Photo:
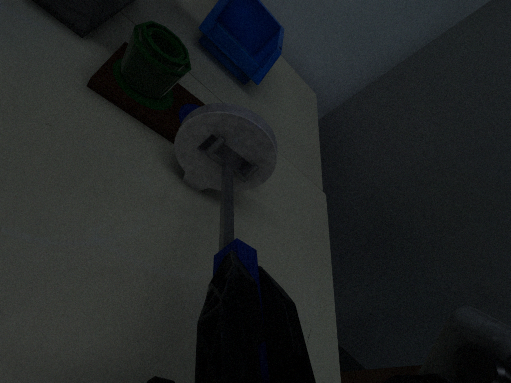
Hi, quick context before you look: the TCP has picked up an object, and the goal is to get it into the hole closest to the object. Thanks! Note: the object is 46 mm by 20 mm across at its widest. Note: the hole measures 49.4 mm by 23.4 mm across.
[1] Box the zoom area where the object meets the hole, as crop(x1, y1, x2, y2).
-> crop(110, 60, 350, 300)
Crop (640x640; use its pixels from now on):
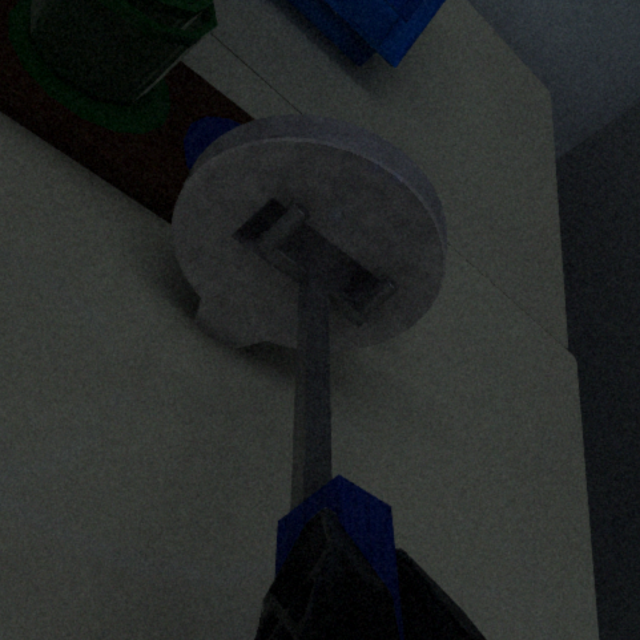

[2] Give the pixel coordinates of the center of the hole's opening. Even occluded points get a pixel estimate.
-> (308, 259)

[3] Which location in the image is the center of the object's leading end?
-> (329, 262)

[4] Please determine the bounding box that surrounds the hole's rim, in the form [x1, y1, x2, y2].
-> [230, 197, 383, 314]

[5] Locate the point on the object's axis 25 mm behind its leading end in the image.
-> (329, 304)

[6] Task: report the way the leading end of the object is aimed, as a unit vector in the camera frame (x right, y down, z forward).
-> [-0.07, -0.61, 0.79]

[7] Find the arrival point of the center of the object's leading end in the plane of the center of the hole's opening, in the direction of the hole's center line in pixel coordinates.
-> (331, 248)

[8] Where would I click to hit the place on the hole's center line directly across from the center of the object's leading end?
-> (305, 273)

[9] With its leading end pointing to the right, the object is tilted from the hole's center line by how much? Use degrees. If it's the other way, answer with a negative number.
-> -6

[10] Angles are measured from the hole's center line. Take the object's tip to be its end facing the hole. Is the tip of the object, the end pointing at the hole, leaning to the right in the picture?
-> No

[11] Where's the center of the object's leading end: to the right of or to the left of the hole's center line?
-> right

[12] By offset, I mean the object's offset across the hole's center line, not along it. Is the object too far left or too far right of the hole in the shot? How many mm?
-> Right, 6.9 mm

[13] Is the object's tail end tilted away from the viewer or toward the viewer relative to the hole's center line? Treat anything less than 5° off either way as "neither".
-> toward

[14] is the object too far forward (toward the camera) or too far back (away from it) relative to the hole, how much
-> too far forward, 7.4 mm
